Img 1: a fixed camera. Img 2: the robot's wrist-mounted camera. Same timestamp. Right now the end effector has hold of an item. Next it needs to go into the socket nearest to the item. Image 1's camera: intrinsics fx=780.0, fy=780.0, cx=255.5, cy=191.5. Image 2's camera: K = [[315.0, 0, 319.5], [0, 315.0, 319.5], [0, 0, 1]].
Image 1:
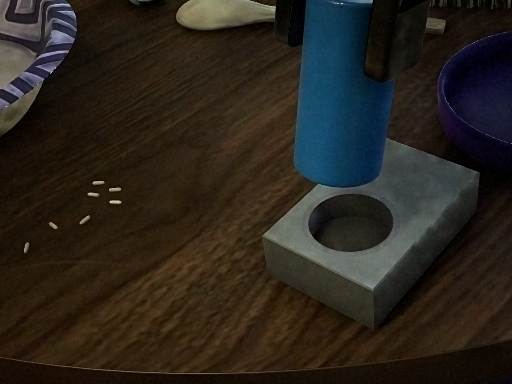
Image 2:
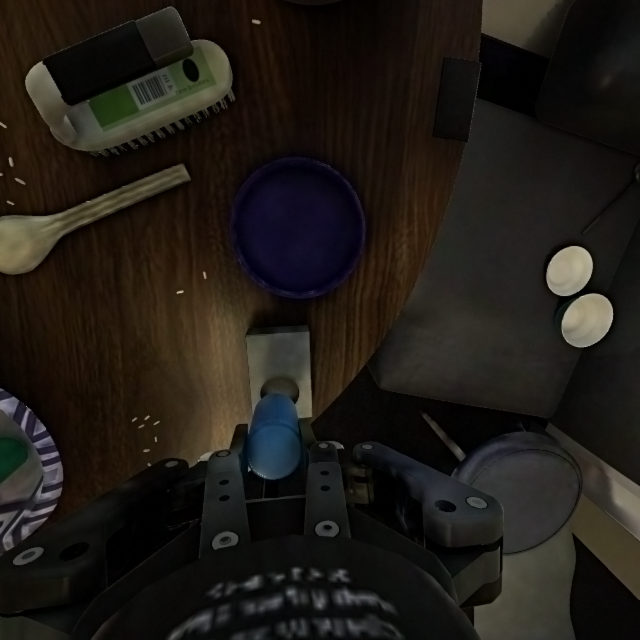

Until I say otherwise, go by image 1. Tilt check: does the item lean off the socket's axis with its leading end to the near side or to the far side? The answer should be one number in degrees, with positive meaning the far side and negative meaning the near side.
-9

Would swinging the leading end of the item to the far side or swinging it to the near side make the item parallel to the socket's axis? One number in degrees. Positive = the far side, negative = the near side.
9

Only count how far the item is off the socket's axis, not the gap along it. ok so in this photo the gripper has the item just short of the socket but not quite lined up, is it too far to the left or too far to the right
too far to the left

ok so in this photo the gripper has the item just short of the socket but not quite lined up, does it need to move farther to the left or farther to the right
farther to the right

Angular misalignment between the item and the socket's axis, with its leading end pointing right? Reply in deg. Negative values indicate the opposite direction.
-9

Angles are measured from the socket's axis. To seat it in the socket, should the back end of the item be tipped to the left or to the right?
left
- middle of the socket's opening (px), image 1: (350, 221)
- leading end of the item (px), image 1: (337, 165)
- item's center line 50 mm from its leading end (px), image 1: (353, 21)
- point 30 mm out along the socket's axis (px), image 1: (347, 155)
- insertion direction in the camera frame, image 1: [0.12, 0.75, 0.65]
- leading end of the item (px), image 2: (275, 413)
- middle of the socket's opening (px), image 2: (279, 393)
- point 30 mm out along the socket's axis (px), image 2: (279, 414)
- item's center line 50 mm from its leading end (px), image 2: (274, 443)
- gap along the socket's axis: 25.7 mm
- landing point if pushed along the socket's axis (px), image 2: (276, 396)
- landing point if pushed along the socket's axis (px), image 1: (340, 222)
